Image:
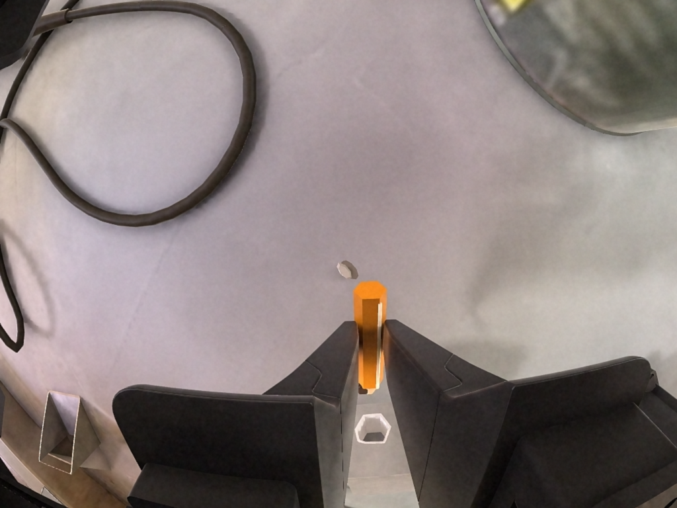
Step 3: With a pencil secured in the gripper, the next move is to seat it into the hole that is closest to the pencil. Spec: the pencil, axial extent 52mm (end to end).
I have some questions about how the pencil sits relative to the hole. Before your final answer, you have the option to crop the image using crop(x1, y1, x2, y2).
crop(290, 290, 460, 460)
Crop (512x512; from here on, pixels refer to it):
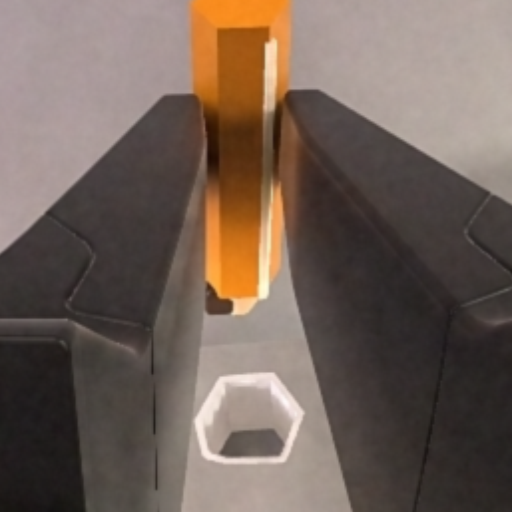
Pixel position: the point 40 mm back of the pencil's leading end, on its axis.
(240, 92)
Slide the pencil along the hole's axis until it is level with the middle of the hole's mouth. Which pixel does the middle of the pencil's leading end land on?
(244, 366)
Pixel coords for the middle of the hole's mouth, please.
(248, 420)
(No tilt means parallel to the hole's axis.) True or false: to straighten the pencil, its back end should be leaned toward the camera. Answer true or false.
true
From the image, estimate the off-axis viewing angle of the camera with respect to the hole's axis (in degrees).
22 degrees
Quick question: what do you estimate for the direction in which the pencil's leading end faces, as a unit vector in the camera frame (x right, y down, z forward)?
[0.05, 0.86, 0.51]
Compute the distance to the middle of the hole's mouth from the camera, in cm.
14.9 cm
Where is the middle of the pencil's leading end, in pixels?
(238, 317)
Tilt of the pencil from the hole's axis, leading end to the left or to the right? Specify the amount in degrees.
left, 4 degrees
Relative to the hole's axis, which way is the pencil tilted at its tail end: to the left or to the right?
right
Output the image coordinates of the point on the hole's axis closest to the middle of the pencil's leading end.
(243, 375)
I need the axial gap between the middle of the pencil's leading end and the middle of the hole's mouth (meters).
0.0155 m
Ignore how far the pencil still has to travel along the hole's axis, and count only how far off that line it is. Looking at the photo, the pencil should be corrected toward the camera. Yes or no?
Yes
